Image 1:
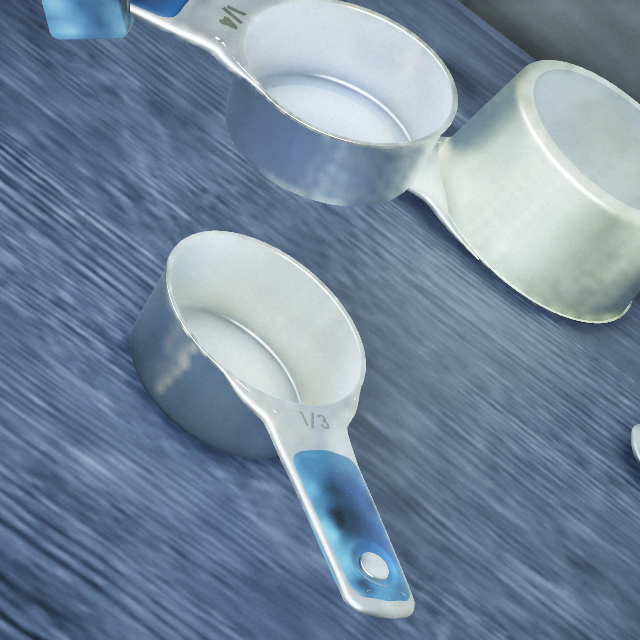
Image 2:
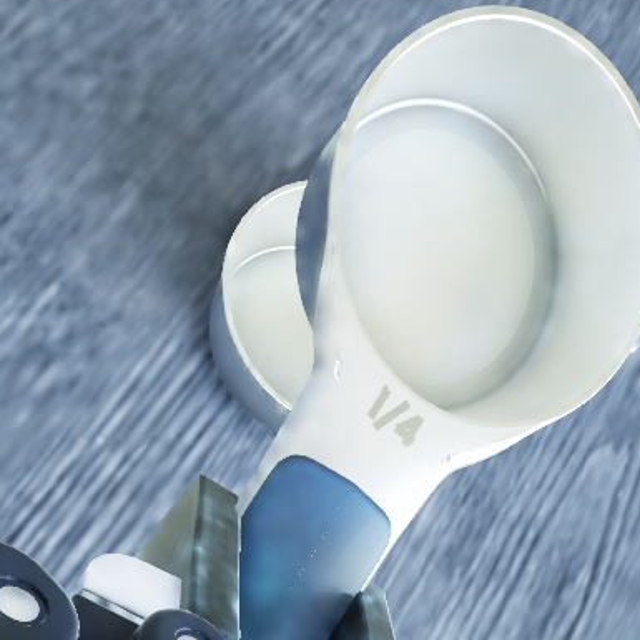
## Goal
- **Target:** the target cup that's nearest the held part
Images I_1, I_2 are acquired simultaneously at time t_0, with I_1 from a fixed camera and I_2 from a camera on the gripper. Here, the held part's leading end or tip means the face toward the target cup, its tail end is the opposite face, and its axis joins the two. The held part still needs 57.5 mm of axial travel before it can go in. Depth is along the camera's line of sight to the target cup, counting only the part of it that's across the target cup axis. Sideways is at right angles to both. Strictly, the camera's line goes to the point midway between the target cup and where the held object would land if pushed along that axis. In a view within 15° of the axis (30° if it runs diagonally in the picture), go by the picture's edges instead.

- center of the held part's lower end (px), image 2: [432, 263]
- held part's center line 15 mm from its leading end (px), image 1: [338, 98]

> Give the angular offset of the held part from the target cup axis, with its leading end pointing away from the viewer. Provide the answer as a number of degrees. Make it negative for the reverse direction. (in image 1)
7

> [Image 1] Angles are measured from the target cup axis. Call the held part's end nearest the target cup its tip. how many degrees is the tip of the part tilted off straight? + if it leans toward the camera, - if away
-7°
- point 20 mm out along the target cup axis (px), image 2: [380, 272]
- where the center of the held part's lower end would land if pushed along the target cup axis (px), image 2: [311, 362]
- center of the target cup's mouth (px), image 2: [344, 305]

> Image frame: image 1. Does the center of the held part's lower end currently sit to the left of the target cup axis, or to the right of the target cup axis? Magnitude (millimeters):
19 mm left

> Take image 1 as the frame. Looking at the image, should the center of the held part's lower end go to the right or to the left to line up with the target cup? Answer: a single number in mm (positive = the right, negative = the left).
19
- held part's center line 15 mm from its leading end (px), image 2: [476, 246]
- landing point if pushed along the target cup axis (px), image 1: [212, 280]

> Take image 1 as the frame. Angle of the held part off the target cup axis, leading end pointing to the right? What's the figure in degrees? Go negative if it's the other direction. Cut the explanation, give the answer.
13

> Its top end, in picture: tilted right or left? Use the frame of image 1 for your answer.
left
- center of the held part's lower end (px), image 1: [321, 140]
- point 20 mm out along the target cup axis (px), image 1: [305, 271]
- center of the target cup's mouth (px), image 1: [267, 317]

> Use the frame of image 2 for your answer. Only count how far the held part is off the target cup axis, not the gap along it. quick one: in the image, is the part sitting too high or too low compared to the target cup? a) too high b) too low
b

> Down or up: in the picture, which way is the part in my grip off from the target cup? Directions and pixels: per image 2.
down

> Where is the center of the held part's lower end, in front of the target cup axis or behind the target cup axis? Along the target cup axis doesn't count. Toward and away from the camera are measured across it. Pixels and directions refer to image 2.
in front

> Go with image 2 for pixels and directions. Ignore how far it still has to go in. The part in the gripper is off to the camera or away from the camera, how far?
To the camera, 18 mm.
